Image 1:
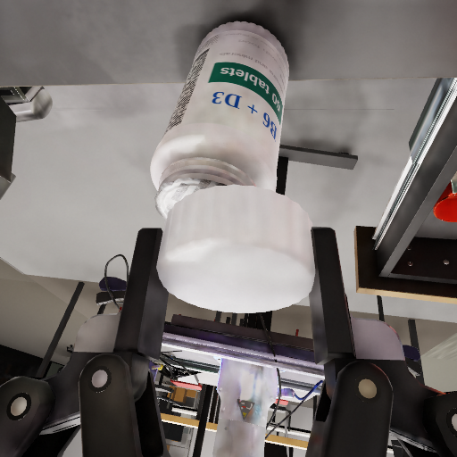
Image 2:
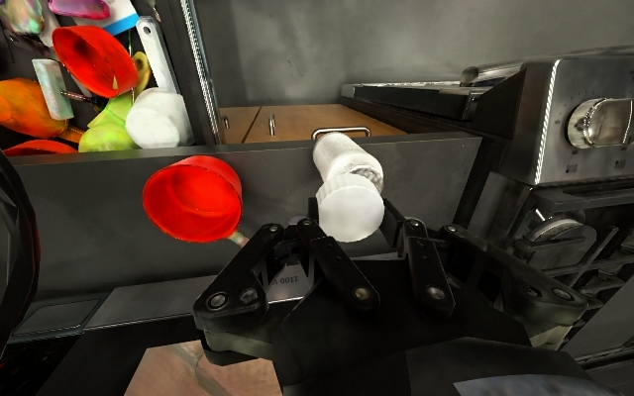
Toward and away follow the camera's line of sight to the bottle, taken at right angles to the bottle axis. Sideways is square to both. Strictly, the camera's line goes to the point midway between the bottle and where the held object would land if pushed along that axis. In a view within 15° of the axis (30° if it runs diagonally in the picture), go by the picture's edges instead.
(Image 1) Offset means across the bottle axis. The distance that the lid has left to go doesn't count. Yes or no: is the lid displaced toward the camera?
Yes

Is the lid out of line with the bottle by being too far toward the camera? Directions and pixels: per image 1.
Yes

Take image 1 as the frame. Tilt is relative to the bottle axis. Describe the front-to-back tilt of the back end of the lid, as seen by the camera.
Leaning toward the camera

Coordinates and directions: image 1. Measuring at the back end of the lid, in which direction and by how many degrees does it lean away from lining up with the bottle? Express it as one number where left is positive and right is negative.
-6°

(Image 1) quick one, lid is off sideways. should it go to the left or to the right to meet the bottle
to the left
